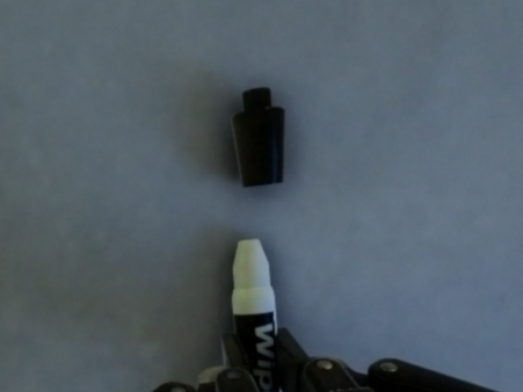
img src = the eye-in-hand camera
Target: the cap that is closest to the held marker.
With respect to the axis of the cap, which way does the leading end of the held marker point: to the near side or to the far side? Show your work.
Leading end at (248, 240)
50 mm back along its center line: (257, 363)
If it were straight, that would be at (258, 355)
The difference has a component of 10.2 px to the near side
At about 0.96 px/mm, that's 10.2 / 0.96 = 10.6 mm
Its tail end leans asin(10.6 / 50) = 12° that way, so its leading end points to the far side
Final answer: far side
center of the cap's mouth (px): (262, 184)
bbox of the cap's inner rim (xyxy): [243, 181, 282, 186]
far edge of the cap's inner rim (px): (262, 184)
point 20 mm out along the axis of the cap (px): (266, 239)

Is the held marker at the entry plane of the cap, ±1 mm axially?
no
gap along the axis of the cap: 20.3 mm
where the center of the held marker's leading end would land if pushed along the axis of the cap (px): (244, 186)
